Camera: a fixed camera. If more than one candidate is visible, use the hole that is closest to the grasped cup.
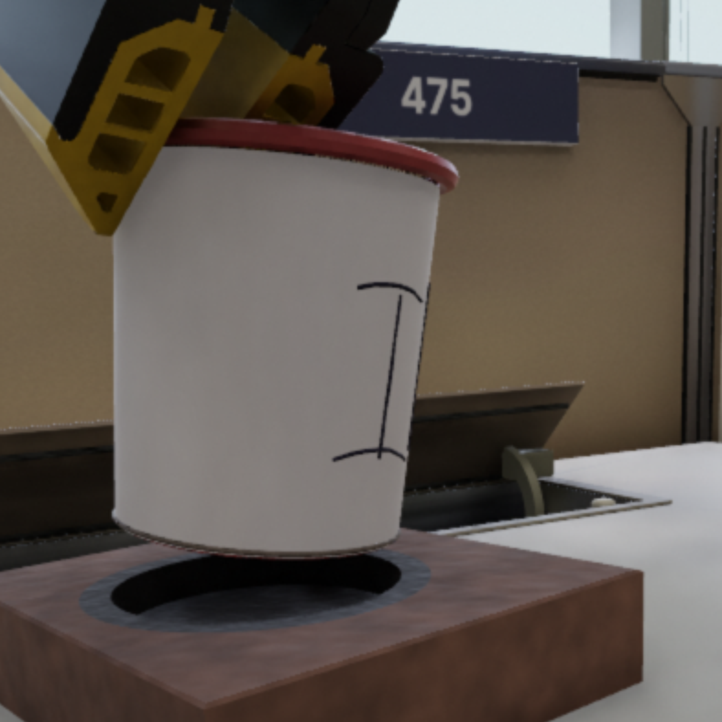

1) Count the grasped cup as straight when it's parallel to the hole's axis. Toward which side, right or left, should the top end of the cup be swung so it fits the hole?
left
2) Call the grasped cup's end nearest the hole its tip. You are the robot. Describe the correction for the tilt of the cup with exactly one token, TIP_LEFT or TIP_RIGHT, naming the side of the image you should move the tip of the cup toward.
TIP_RIGHT
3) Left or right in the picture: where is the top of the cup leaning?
Right
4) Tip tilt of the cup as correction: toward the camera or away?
As correction, the tip should be tilted 2° toward the camera.
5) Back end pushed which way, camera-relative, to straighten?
Away from the camera.
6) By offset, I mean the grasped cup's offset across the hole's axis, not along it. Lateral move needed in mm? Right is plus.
-1.4 mm
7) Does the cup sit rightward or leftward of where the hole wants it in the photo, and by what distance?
Rightward, 1.4 mm
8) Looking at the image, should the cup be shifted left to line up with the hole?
Yes
